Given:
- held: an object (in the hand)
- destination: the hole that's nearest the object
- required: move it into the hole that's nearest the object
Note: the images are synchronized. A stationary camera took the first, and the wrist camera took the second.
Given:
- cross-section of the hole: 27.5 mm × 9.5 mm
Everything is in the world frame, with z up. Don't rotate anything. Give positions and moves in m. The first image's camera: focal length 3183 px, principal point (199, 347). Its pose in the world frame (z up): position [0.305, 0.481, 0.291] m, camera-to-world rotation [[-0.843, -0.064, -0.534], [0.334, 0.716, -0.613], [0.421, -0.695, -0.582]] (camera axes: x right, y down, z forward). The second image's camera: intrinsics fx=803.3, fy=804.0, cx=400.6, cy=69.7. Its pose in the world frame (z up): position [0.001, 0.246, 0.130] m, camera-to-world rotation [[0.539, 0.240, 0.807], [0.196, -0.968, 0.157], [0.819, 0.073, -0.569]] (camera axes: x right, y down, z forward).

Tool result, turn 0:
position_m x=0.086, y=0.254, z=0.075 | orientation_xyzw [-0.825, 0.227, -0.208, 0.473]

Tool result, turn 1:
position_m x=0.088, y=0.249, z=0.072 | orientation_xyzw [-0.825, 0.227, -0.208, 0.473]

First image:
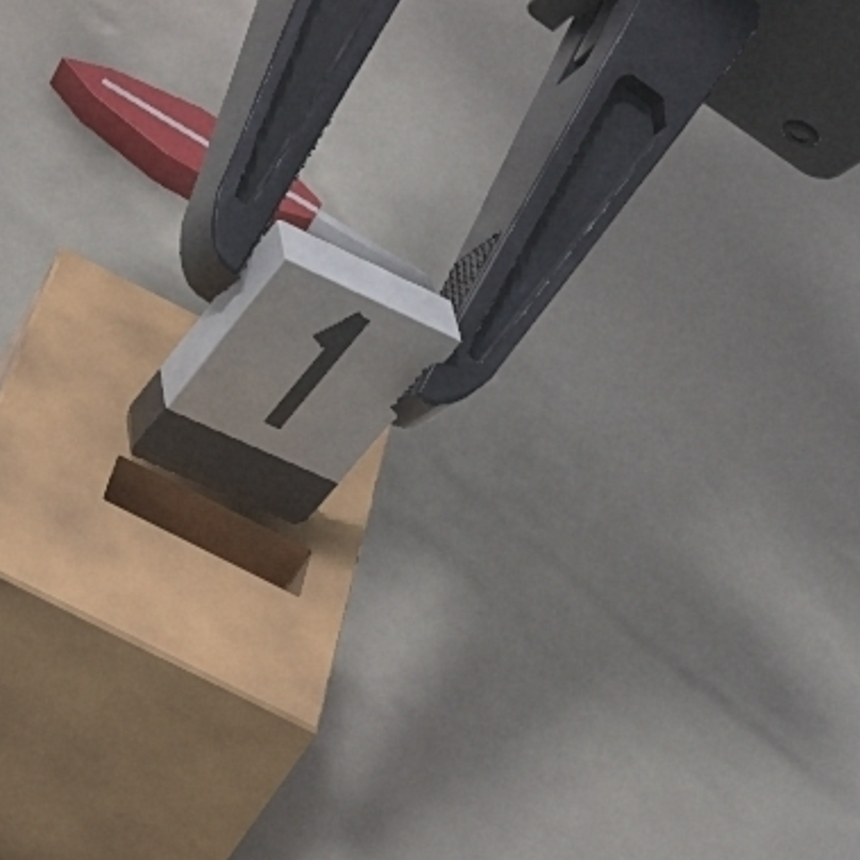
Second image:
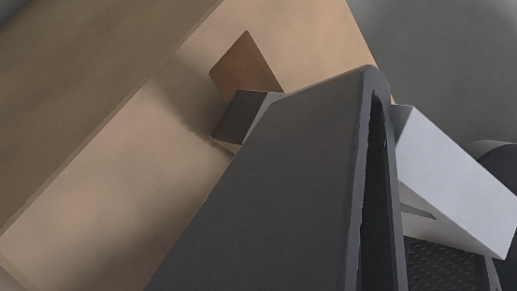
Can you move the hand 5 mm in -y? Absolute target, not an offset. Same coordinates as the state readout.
x=0.088, y=0.244, z=0.072
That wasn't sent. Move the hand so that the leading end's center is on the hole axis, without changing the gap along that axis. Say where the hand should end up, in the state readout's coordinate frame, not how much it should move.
x=0.088, y=0.254, z=0.072
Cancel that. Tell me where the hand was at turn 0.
x=0.086, y=0.254, z=0.075
